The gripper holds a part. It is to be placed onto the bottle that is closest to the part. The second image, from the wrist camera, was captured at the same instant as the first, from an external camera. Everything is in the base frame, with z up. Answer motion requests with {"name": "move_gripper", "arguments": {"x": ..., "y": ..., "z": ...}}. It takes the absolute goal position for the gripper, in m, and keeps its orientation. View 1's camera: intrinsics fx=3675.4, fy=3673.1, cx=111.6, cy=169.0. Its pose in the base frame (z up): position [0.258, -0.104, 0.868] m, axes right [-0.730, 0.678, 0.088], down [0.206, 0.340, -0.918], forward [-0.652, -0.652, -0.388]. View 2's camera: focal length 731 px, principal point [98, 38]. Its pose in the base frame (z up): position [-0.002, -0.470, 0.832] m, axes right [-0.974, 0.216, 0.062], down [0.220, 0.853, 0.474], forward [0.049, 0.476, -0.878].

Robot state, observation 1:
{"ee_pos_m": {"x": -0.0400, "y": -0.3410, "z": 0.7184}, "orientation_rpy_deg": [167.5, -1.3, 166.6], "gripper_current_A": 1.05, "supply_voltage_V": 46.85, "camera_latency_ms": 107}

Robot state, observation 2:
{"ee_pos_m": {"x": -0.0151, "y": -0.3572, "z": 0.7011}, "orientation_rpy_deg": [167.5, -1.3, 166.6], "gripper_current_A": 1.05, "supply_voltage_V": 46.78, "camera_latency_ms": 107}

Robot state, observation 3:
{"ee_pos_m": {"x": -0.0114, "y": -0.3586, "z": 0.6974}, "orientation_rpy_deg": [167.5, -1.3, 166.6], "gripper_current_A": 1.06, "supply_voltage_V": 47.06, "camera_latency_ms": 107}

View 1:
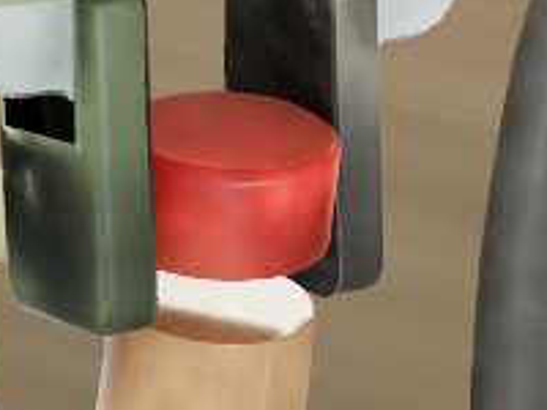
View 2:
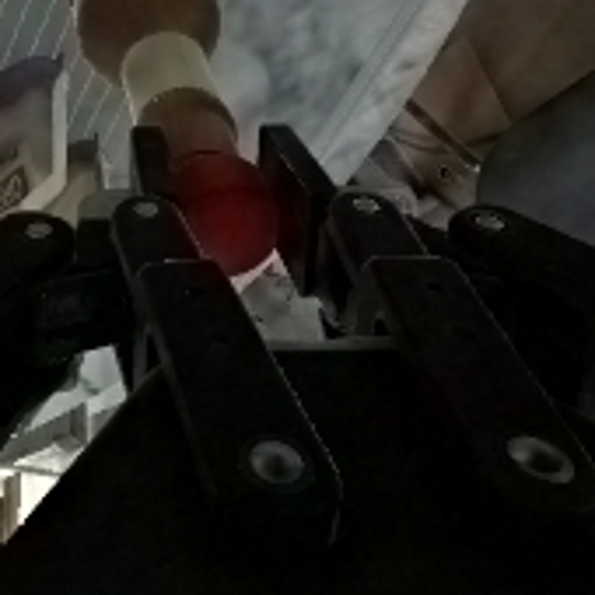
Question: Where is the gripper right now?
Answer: {"x": -0.0114, "y": -0.3586, "z": 0.6974}
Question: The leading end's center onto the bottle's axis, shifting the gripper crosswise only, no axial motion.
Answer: {"name": "move_gripper", "arguments": {"x": -0.0094, "y": -0.3564, "z": 0.6974}}
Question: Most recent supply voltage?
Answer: 47.06 V
